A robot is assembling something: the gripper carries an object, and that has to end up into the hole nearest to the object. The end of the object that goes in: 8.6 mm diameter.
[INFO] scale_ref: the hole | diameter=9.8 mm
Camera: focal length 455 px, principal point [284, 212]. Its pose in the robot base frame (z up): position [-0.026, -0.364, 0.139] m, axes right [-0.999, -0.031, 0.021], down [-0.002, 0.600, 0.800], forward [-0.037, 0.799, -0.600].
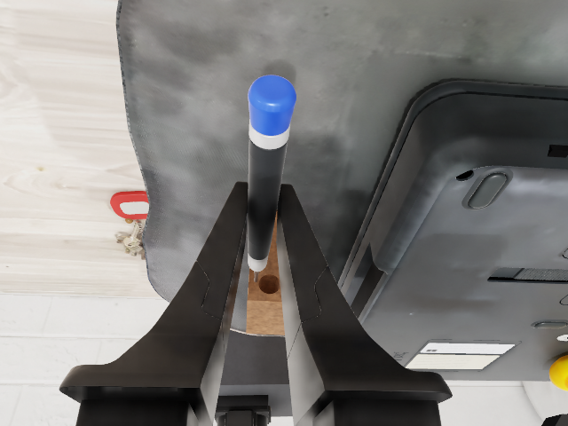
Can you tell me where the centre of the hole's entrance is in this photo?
[269, 284]
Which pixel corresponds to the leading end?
[255, 282]
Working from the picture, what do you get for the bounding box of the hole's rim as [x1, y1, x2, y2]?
[258, 274, 280, 293]
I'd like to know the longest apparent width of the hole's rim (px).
22 px
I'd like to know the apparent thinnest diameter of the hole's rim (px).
19 px
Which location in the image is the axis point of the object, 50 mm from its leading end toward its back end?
[260, 223]
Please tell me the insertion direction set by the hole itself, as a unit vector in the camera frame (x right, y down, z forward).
[-0.08, 0.60, 0.80]
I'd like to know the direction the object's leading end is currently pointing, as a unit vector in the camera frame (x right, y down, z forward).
[-0.09, 0.54, 0.83]
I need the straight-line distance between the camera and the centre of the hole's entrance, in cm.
20.7 cm
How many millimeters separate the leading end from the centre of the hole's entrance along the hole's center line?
1 mm
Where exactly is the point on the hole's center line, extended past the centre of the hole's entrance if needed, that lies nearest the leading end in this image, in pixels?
[269, 282]
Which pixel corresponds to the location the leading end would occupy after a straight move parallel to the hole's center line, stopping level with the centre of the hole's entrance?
[255, 283]
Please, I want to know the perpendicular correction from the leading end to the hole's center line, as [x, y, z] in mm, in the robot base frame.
[-6.2, 0.3, 0.0]
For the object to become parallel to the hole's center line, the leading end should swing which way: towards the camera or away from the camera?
Towards
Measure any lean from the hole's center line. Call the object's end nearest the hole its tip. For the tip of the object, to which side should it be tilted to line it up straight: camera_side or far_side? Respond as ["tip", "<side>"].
["tip", "camera_side"]
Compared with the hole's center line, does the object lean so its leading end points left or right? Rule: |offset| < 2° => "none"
none
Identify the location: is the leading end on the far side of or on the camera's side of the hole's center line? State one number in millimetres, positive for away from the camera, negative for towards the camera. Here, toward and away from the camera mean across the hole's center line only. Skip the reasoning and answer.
0
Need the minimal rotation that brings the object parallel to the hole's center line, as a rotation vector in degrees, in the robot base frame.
[4, 0, 1]
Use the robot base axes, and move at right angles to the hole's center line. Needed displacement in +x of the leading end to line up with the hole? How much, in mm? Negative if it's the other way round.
-6
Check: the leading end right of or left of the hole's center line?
Left
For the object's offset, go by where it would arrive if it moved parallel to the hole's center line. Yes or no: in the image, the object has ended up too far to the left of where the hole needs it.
Yes
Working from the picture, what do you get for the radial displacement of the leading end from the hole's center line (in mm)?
6 mm
